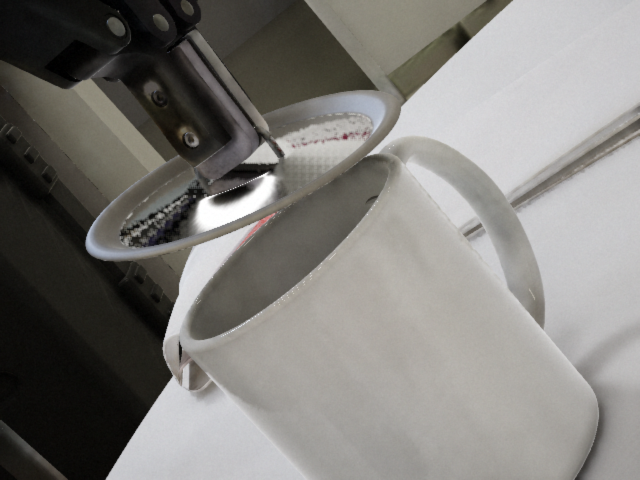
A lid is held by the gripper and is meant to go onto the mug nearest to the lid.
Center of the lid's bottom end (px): (245, 179)
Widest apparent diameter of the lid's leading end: 294 px
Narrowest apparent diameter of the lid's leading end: 79 px
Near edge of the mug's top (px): (310, 276)
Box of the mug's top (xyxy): [177, 150, 396, 347]
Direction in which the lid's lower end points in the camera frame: [0.40, 0.86, 0.33]
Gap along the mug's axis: 19.5 mm
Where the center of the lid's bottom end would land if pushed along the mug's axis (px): (288, 228)
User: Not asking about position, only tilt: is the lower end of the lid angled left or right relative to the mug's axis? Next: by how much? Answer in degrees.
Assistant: Left, 15 degrees
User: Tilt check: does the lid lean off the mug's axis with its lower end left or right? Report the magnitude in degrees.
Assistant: Left, 15 degrees
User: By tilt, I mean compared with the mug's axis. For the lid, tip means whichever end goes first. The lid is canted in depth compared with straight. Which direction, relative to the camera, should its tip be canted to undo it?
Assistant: Toward the camera
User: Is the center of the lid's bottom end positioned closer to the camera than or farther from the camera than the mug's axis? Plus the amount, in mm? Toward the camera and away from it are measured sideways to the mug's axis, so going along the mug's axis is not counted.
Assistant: Farther, 12.7 mm
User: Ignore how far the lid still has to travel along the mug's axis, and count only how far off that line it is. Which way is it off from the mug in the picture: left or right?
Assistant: Right
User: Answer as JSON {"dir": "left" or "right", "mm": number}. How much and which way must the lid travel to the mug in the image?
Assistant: {"dir": "left", "mm": 4.2}
